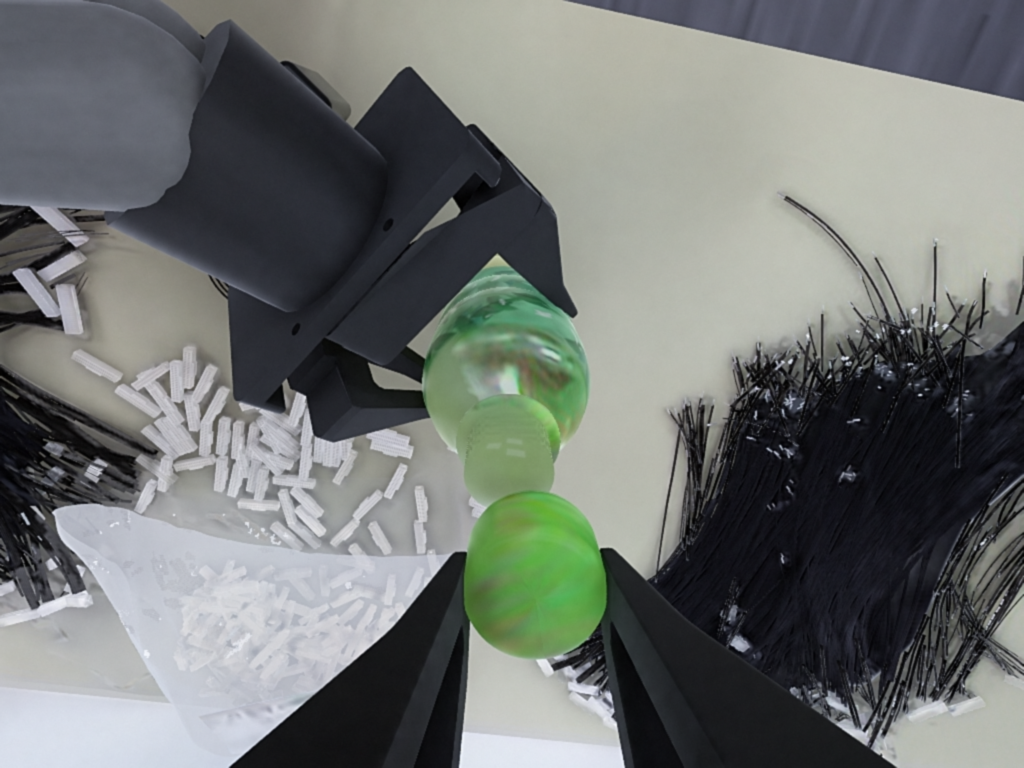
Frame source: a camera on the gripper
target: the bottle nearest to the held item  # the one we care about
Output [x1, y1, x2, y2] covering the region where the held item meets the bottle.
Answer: [330, 340, 680, 690]
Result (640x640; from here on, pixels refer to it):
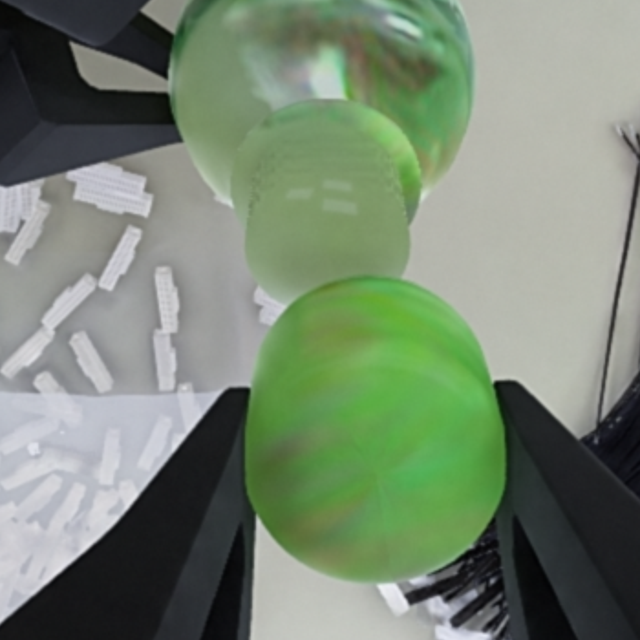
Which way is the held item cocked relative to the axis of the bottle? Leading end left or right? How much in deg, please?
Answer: 0 deg
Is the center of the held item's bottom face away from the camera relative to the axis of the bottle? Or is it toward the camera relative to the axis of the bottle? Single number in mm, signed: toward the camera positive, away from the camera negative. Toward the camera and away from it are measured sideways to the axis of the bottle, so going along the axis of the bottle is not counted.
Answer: -7.3
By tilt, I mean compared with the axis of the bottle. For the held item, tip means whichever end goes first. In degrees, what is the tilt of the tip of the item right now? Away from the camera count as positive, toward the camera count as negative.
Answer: +13°
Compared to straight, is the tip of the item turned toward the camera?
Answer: No
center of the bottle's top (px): (327, 248)
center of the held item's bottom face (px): (369, 382)
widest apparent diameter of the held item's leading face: 233 px
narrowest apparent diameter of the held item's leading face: 214 px
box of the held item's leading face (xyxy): [253, 273, 485, 487]
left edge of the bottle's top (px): (243, 251)
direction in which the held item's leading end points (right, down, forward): [0.01, -0.18, 0.98]
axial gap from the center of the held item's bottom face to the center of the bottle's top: 20.0 mm
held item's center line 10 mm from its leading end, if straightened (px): (373, 441)
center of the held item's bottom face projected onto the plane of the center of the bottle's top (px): (363, 288)
